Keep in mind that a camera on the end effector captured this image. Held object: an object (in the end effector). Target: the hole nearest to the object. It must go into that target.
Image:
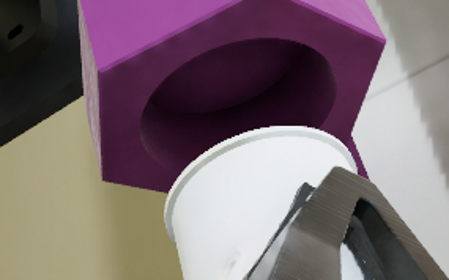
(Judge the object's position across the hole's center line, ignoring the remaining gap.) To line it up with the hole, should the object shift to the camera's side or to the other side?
the camera's side
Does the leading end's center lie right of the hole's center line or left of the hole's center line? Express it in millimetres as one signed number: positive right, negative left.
-2
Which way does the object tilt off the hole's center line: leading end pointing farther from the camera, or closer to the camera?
farther
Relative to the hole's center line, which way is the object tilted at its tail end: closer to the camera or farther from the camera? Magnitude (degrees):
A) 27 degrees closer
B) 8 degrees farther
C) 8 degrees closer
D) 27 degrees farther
C
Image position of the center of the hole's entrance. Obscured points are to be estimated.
(241, 114)
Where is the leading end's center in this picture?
(262, 198)
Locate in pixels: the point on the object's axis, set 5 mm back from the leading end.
(267, 213)
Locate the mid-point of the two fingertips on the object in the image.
(279, 266)
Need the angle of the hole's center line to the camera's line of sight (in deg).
52 degrees
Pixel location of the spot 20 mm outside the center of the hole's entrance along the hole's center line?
(264, 176)
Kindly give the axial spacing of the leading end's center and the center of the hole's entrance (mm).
23 mm
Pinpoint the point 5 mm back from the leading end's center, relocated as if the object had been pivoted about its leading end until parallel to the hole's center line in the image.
(268, 215)
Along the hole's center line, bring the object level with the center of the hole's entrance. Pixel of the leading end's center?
(236, 128)
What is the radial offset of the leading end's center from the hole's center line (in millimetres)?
5 mm
